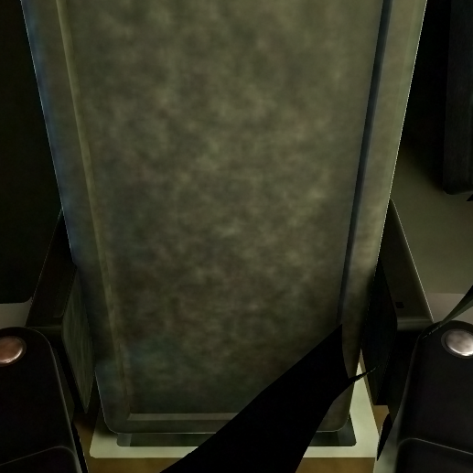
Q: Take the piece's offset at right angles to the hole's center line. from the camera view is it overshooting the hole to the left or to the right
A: to the left
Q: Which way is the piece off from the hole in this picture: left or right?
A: left
